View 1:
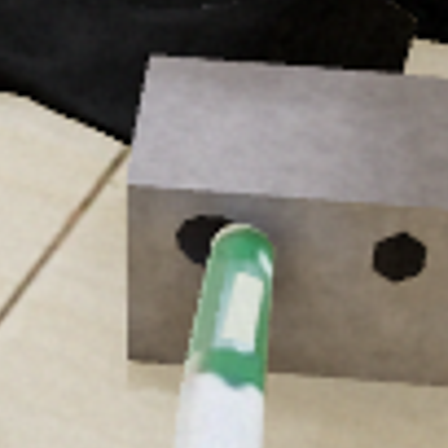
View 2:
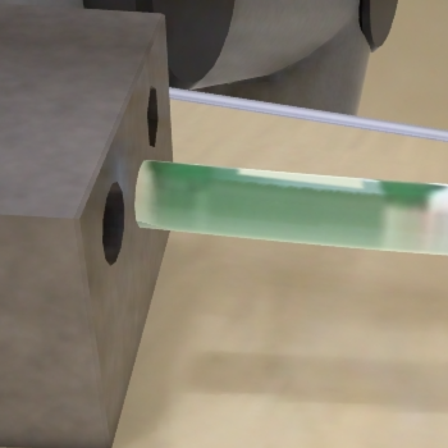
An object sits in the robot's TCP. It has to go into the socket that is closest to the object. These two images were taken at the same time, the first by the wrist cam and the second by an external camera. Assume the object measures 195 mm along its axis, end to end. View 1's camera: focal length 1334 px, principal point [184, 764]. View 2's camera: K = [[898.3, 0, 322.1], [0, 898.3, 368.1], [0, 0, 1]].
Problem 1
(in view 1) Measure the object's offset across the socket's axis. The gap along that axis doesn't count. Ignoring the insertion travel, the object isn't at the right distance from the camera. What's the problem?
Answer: It's too close to the camera.
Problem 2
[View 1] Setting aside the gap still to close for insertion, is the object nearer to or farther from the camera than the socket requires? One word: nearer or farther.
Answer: nearer
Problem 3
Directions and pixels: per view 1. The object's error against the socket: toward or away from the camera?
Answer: Toward
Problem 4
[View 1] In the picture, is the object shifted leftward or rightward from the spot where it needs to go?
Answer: It's shifted rightward.
